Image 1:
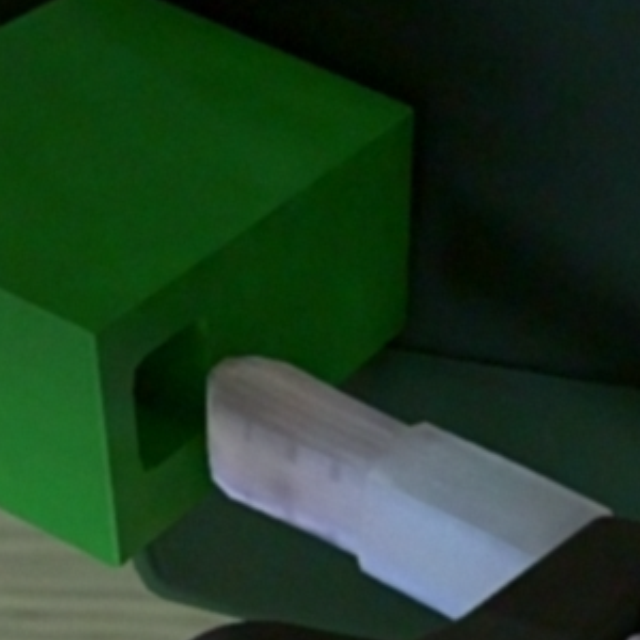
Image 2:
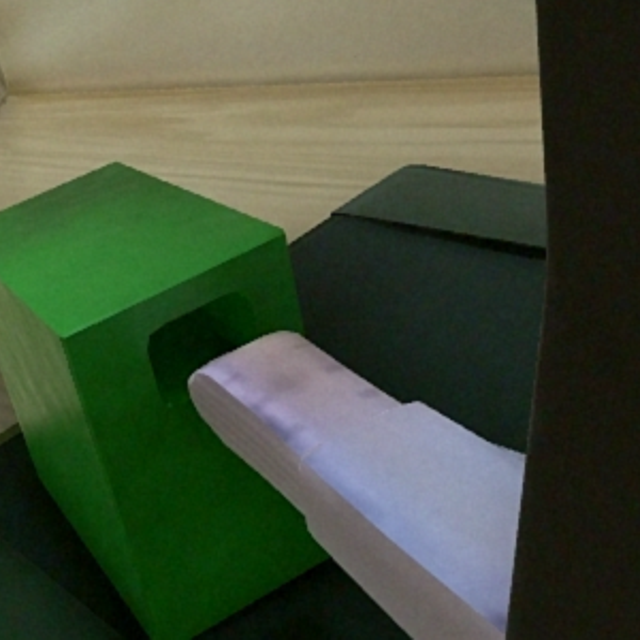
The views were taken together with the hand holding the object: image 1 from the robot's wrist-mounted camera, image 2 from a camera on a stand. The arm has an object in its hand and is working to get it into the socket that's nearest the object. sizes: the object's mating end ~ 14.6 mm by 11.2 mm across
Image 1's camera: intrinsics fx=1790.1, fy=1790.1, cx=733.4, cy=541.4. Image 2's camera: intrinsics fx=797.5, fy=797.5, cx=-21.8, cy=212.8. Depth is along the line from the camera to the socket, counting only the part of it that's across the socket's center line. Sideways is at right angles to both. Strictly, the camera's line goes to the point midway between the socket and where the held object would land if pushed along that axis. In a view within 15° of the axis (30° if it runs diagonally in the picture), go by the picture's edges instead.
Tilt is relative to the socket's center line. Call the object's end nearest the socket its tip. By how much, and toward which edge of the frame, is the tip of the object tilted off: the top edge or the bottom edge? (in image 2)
2° toward the top edge
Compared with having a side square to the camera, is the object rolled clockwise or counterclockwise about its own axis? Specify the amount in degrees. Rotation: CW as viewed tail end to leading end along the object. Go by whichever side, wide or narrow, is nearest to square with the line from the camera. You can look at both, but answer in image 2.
Clockwise, 32°
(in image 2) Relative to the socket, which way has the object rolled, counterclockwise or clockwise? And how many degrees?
Clockwise, 1°
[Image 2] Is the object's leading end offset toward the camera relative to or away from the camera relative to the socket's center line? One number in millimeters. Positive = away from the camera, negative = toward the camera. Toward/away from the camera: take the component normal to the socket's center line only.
+0.6
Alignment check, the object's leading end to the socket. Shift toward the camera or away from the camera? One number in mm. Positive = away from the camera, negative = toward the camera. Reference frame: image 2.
-0.6
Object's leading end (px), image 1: (219, 410)
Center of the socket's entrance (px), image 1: (174, 395)
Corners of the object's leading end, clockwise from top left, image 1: (195, 380), (240, 344), (241, 439), (198, 476)
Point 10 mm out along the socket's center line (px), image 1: (252, 433)
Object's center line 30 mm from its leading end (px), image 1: (466, 532)
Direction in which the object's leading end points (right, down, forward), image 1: [-0.89, -0.42, 0.19]
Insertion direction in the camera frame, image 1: [-0.88, -0.41, 0.23]
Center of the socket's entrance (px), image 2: (205, 348)
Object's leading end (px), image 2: (235, 368)
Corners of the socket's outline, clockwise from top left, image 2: (142, 334), (247, 283), (264, 361), (164, 412)
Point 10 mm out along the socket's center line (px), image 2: (256, 384)
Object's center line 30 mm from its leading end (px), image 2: (442, 530)
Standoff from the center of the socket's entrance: 5.4 mm
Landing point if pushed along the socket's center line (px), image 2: (208, 350)
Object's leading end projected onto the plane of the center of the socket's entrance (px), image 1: (177, 390)
